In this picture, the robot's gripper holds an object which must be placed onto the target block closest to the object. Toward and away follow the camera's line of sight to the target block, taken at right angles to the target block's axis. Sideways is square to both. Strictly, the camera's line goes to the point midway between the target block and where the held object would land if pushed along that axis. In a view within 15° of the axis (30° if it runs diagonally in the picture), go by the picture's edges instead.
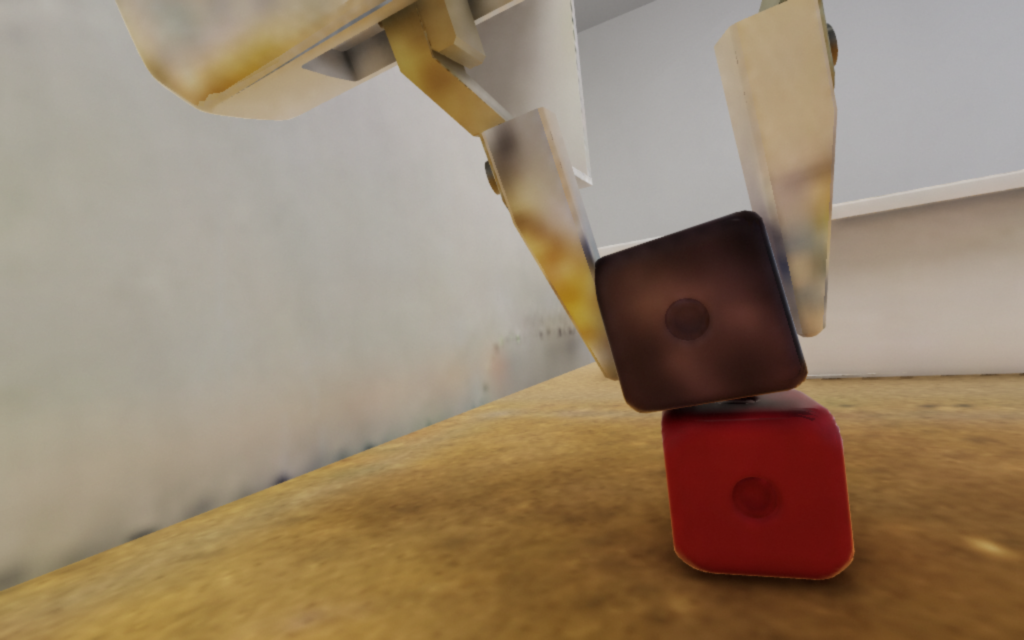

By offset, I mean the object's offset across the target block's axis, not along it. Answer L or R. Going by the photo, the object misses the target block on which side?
L
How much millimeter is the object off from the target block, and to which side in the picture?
3.2 mm to the left
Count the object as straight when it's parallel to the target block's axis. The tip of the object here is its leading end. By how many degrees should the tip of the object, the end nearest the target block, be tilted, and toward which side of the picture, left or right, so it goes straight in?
9° to the left
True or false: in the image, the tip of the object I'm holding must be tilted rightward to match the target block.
False
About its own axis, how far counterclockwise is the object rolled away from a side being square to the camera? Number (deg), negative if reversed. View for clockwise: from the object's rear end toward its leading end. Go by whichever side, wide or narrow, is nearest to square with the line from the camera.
-8
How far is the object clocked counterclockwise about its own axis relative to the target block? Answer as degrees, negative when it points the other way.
-10
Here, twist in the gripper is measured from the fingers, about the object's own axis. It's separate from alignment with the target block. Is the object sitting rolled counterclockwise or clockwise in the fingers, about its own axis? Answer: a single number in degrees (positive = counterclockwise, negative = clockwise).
-10
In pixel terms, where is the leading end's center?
[719, 387]
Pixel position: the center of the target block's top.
[735, 399]
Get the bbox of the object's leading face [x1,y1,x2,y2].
[628, 360, 810, 418]
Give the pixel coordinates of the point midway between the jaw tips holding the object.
[704, 347]
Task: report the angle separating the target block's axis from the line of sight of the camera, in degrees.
79°
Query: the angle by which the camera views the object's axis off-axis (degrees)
80°
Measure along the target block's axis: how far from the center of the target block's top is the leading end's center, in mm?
3.0 mm
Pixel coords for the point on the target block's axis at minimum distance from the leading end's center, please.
[734, 386]
